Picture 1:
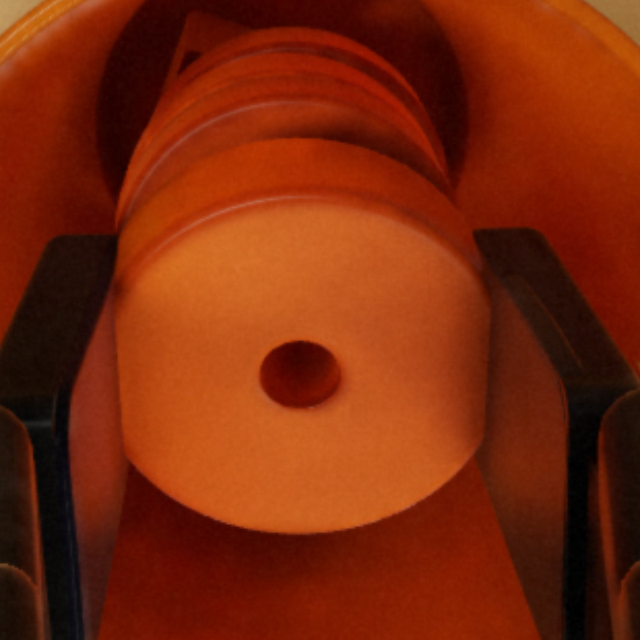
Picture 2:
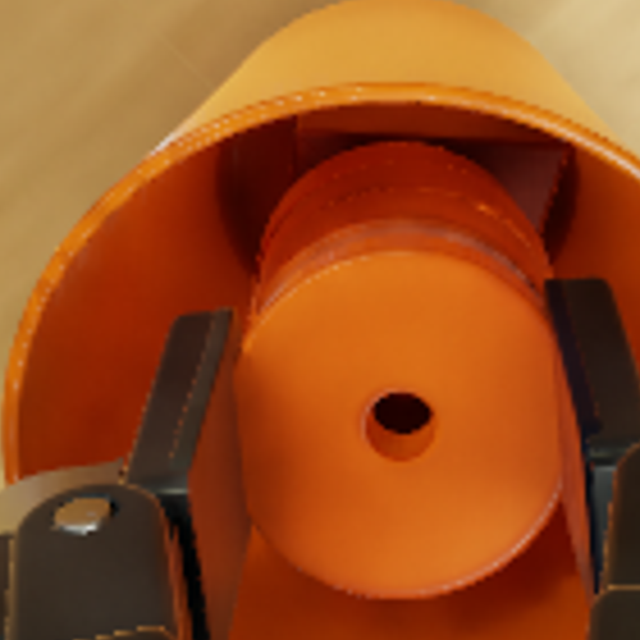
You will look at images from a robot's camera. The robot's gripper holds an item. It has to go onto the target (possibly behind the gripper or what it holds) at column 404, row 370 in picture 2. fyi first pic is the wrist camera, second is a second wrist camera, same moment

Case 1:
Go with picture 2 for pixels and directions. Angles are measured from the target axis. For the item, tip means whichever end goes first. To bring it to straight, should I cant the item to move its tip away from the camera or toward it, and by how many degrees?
Tip toward the camera, 13°
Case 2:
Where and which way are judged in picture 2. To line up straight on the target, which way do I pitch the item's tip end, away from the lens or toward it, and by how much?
Toward the lens, 13°
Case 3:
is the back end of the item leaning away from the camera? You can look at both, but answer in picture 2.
no
